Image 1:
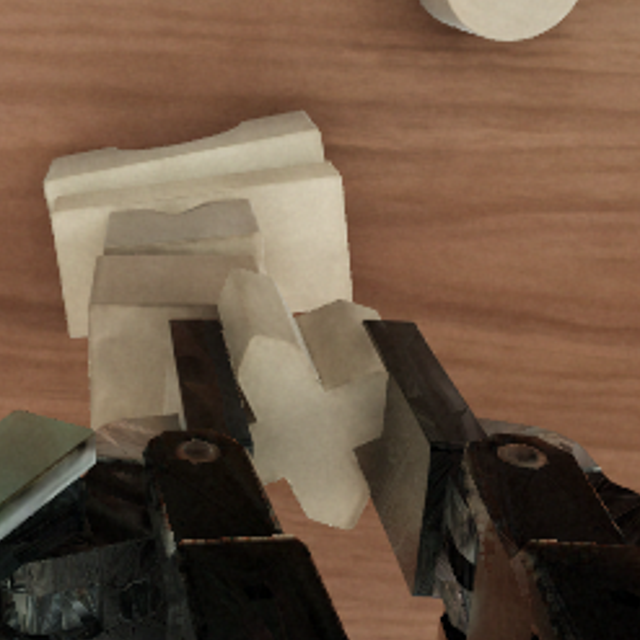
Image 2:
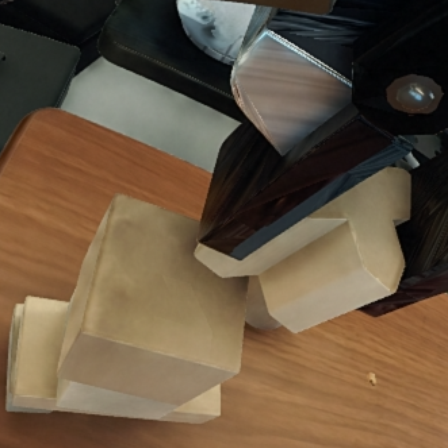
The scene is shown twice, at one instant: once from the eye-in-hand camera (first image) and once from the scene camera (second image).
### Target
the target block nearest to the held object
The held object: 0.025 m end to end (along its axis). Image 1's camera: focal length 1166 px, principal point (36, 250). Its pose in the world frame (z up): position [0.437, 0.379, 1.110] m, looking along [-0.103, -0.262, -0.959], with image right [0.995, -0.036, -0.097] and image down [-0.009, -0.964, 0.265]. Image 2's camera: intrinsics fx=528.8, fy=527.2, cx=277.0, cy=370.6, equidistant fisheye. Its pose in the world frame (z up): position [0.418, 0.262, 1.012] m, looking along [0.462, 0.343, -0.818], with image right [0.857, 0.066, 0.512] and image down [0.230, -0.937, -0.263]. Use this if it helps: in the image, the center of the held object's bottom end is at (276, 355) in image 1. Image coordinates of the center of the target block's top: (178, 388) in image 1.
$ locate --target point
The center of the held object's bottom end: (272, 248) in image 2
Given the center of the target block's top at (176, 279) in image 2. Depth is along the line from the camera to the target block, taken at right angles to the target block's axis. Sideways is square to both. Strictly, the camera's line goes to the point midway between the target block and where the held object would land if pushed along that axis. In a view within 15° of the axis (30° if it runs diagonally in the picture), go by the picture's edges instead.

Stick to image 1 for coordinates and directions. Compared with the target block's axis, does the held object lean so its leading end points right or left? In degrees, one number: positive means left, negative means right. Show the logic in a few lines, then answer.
Leading end at (276, 355)
20 mm back along its center line: (298, 417)
If it were straight, that would be at (291, 407)
The difference has a component of 5.4 px right
At about 7.44 px/mm, that's 5.4 / 7.44 = 0.7 mm
Its rear end leans asin(0.7 / 20) = 2° that way, so its leading end points left
Final answer: 2
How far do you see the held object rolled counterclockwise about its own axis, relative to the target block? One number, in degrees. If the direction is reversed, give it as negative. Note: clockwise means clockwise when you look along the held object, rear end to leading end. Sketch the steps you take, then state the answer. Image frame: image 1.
Across its leading end, its midline runs from (204, 333) to (349, 378)
Matched to the target block, that would run from (199, 357) to (355, 354)
So it's rolled about 20° clockwise
Final answer: -20
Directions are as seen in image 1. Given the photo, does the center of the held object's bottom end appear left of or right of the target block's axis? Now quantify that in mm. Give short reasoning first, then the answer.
Leading end at (276, 355), target block at (178, 388)
Gap along the axis ≈ 7.2 mm
Pushed straight on, it lands at (272, 340)
Its miss has a component of 100.0 px right
Scale that way ≈ 6.29 px/mm
Offset = 100.0 / 6.29 = 15.9 mm
Final answer: Right, 15.9 mm
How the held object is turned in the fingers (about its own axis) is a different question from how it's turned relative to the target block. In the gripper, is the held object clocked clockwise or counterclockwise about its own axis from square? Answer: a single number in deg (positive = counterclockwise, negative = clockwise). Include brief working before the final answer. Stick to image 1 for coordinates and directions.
Across its leading end, its midline runs from (204, 333) to (349, 378)
Square in the fingers, that would run from (199, 355) to (354, 356)
So it's rolled about 18° clockwise
Final answer: -18
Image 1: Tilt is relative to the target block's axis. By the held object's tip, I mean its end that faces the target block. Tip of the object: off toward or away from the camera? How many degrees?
Toward, 5°
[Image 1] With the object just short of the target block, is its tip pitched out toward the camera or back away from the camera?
Out toward the camera
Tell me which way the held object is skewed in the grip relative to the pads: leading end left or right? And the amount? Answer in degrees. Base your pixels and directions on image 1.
0°
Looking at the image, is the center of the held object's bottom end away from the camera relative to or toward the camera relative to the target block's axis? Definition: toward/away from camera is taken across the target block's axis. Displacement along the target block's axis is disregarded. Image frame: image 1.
Toward
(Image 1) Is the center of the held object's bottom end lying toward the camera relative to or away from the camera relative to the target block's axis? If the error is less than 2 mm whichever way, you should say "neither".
Toward
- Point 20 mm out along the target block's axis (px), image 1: (181, 439)
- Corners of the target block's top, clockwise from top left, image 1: (86, 304), (272, 303), (269, 470), (90, 468)
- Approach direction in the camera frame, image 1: [0.10, -0.26, 0.96]
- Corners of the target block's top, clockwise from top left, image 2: (115, 189), (255, 238), (241, 374), (79, 332)
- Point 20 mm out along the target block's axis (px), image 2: (225, 224)
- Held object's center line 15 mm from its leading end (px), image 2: (322, 215)
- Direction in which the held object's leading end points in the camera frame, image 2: [-0.55, 0.18, 0.82]
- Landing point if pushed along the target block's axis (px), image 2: (253, 264)
